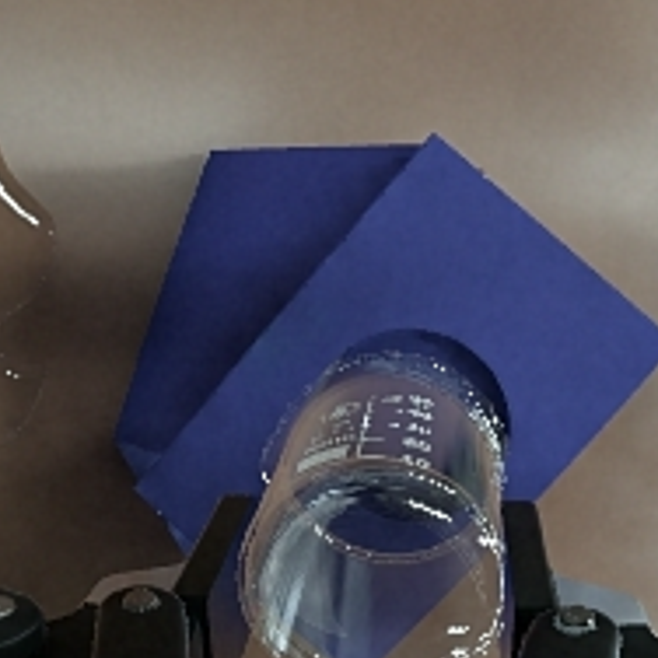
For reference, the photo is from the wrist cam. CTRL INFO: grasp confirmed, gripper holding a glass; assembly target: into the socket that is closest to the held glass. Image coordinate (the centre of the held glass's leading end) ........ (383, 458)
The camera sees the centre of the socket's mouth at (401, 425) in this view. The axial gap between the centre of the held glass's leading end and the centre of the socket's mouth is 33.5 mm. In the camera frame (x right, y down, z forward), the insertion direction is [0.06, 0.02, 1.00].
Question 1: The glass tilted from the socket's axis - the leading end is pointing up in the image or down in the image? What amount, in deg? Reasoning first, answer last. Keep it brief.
Leading end at (383, 458)
50 mm back along its center line: (363, 570)
If it were straight, that would be at (340, 532)
The difference has a component of 38.1 px down in the image
At about 5.71 px/mm, that's 38.1 / 5.71 = 6.7 mm
Its back end leans asin(6.7 / 50) = 8° that way, so its leading end points up in the image
=> Up, 8 degrees
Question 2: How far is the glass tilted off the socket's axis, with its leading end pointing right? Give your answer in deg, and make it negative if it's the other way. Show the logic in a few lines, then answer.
Leading end at (383, 458)
50 mm back along its center line: (363, 570)
If it were straight, that would be at (340, 532)
The difference has a component of 21.8 px right
At about 6.1 px/mm, that's 21.8 / 6.1 = 3.6 mm
Its back end leans asin(3.6 / 50) = 4° that way, so its leading end points left
=> -4
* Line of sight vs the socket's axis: 14 degrees
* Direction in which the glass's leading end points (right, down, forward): [-0.01, -0.12, 0.99]
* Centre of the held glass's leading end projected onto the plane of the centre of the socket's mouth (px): (402, 426)
